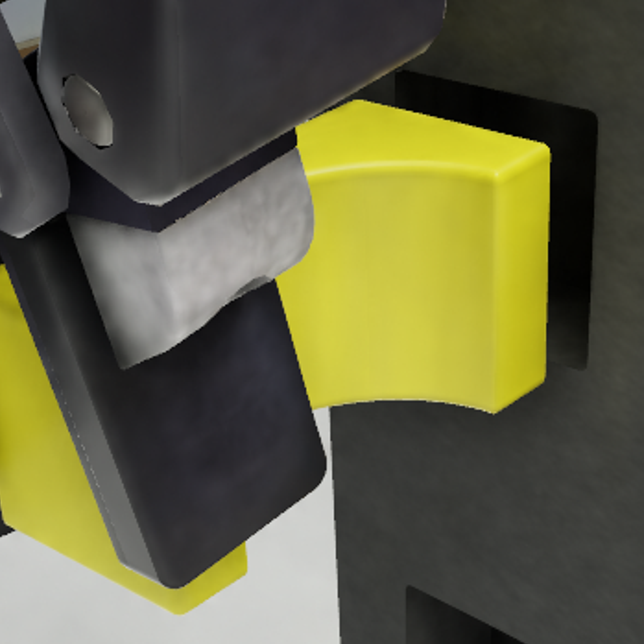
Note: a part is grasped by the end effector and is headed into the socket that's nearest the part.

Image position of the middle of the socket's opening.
(487, 220)
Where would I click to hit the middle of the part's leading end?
(451, 240)
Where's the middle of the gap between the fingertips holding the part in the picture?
(122, 482)
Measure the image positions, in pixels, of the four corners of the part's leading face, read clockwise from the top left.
(354, 90), (555, 142), (549, 390), (364, 321)
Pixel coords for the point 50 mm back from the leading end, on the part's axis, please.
(143, 411)
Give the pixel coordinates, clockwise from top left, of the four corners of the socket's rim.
(390, 62), (598, 113), (586, 381), (396, 308)
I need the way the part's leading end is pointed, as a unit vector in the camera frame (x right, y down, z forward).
[0.71, -0.44, 0.55]
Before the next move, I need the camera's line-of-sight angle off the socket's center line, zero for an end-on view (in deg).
46°
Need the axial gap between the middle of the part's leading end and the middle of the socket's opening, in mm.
6.6 mm
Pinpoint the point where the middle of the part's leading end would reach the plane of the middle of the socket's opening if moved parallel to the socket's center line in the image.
(488, 223)
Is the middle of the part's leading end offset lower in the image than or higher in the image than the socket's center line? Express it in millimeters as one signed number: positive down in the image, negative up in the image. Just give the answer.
+0.4
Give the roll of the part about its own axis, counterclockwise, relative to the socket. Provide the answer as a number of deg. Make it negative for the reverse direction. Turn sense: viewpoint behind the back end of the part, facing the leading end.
-1
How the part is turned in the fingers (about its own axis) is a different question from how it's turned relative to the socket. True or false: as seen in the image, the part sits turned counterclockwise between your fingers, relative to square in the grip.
False
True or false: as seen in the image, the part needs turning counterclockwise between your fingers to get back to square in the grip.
True
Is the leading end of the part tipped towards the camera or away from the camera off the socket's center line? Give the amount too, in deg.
Away, 2°
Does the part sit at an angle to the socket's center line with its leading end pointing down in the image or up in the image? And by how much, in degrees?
Up, 4°
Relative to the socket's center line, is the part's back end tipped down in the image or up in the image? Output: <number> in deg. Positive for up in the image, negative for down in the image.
-4
